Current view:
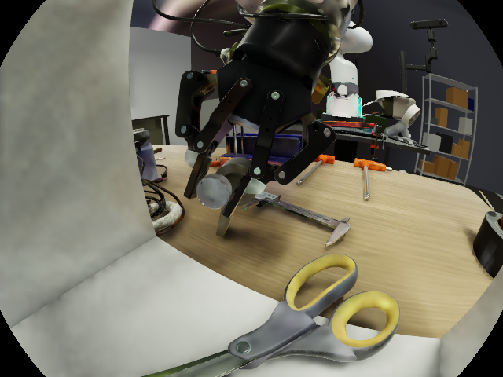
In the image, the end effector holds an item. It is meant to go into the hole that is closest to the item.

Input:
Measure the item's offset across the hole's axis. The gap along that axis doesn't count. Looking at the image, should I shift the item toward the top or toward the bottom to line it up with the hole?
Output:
Shift it toward the bottom of the image.

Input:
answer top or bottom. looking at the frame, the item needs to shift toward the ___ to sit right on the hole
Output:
bottom

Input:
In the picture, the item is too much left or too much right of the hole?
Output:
Too much left
